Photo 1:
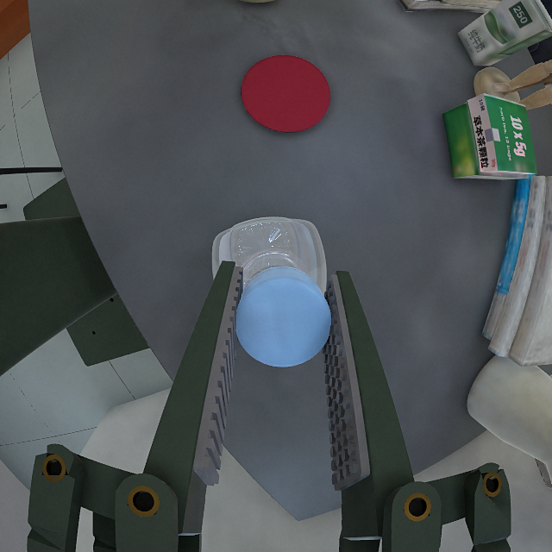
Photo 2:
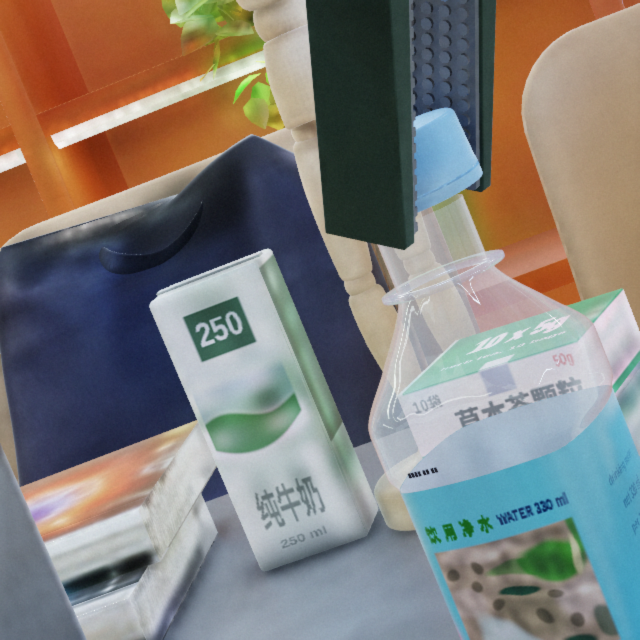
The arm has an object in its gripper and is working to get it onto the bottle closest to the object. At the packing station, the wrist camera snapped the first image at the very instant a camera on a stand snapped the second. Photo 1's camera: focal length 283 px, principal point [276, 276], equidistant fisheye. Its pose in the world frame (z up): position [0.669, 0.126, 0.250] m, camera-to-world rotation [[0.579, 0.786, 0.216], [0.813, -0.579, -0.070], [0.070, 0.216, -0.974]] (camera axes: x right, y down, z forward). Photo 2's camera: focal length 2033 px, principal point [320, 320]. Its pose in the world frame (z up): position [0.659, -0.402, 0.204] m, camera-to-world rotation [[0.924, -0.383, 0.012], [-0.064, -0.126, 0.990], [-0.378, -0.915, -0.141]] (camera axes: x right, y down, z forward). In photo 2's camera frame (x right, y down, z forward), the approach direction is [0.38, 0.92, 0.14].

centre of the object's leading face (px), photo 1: [281, 307]
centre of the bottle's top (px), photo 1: [273, 286]
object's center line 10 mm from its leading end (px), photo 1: [282, 316]
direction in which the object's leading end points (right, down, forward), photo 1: [-0.01, -0.20, 0.98]
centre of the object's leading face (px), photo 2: [426, 198]
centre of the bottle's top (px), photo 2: [441, 274]
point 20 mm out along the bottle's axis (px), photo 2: [412, 202]
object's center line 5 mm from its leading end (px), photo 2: [418, 180]
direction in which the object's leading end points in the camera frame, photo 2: [0.42, 0.89, 0.18]
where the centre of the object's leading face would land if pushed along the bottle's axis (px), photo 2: [455, 268]
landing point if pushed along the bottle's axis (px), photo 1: [277, 293]
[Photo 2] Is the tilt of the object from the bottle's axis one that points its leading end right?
yes
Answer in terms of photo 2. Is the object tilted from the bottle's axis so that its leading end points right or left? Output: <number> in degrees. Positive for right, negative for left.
3
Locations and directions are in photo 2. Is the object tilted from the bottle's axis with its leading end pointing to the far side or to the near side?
far side
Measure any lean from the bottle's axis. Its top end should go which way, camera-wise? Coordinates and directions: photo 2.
Away from the camera.
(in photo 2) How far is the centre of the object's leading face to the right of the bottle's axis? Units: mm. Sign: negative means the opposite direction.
3.7
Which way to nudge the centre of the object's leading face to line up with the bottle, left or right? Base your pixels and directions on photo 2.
left
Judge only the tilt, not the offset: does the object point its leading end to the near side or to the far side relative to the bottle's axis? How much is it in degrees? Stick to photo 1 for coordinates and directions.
2° to the far side
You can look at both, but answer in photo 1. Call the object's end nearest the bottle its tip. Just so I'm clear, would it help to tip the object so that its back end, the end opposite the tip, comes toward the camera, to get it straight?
No
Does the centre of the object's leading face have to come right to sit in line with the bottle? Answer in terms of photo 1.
no
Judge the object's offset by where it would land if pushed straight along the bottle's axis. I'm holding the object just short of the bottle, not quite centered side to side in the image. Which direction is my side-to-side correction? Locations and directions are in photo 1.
Leftward.
